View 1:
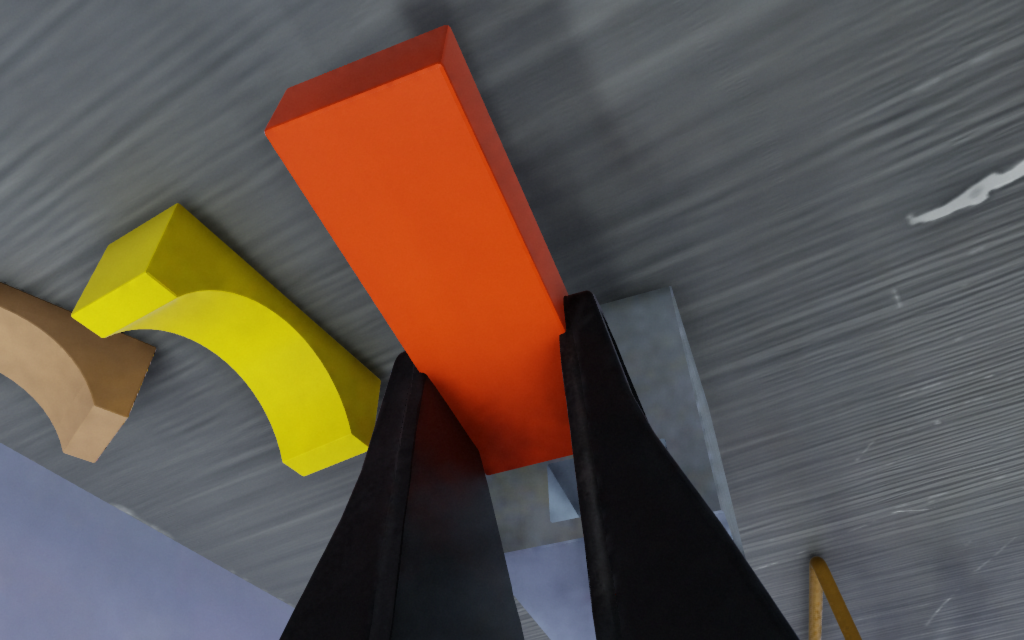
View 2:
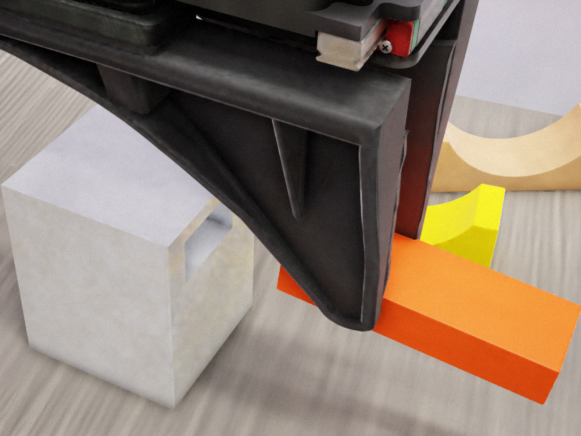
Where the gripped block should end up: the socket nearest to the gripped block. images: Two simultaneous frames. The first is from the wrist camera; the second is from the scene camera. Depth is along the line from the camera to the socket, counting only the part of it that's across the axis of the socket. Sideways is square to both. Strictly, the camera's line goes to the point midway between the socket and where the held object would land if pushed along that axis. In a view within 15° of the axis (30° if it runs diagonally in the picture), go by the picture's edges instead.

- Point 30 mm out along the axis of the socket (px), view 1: x=566, y=398
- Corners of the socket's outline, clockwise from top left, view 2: x=232, y=188, x=232, y=227, x=185, y=282, x=184, y=242
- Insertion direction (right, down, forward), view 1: [0.35, 0.65, 0.67]
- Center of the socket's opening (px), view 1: x=608, y=480

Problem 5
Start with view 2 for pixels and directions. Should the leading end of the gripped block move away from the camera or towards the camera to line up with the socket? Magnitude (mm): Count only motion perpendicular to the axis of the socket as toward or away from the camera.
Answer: 1.0 mm towards

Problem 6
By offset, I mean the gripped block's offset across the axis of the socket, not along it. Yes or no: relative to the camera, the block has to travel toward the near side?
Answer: Yes

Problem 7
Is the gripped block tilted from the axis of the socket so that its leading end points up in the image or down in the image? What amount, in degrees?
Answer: 3 degrees up

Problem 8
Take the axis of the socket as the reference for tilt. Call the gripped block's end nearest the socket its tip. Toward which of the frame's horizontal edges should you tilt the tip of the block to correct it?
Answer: Toward the bottom edge
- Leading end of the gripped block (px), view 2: x=298, y=243

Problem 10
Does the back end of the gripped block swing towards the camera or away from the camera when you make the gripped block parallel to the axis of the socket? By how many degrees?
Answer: 4 degrees towards

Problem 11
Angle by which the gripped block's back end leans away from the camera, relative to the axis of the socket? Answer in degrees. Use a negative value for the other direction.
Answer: 4

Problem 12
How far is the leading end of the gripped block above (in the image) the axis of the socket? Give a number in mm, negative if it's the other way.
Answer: 6.2
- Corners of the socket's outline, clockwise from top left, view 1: x=546, y=464, x=665, y=437, x=676, y=497, x=550, y=523
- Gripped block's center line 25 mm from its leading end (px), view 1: x=500, y=343
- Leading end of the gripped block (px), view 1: x=549, y=433
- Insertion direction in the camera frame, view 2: [-0.90, -0.31, 0.31]

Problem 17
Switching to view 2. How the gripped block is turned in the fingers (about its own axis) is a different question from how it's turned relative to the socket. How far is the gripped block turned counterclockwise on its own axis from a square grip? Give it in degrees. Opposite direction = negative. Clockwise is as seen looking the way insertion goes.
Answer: 1
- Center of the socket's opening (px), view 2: x=209, y=234
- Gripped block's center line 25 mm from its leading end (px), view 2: x=381, y=278
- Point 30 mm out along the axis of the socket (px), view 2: x=305, y=269
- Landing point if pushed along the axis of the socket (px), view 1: x=587, y=499
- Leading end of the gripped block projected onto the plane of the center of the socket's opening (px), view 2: x=218, y=214
